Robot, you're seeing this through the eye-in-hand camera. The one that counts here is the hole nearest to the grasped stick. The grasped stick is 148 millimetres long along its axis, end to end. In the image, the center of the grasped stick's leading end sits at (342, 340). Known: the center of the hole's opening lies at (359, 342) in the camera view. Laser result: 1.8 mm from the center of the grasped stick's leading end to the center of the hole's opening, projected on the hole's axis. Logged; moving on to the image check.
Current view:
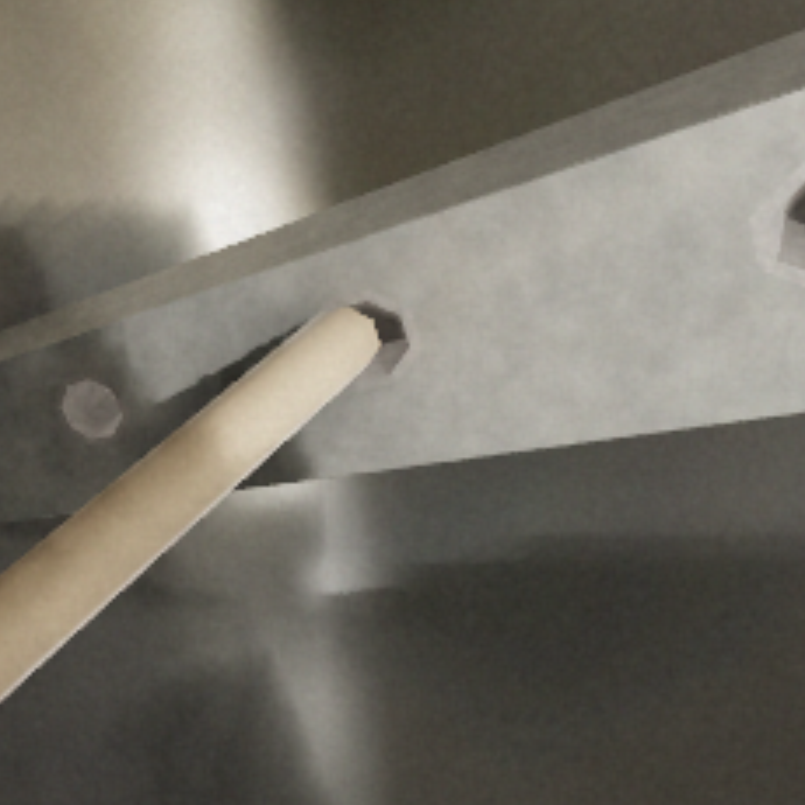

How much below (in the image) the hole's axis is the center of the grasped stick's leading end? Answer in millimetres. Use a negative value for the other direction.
-0.4
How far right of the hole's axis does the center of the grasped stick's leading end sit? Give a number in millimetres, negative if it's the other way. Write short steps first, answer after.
Leading end at (342, 340), hole at (359, 342)
Gap along the axis ≈ 1.8 mm
Pushed straight in, it lands at (346, 335)
Its miss has a component of 15.4 px left
Scale that way ≈ 7.01 px/mm
Offset = 15.4 / 7.01 = 2.2 mm
Final answer: -2.2
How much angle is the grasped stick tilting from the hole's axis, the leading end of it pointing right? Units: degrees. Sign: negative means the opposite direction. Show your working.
Leading end at (342, 340)
50 mm back along its center line: (157, 499)
If it were straight, that would be at (208, 496)
The difference has a component of 46.5 px left
At about 8.13 px/mm, that's 46.5 / 8.13 = 5.7 mm
Its tail end leans asin(5.7 / 50) = 7° that way, so its leading end points right
Final answer: 7
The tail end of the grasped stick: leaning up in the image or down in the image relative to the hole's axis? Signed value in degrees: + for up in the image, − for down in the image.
-5
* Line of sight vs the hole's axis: 26°
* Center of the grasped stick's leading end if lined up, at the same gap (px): (355, 347)
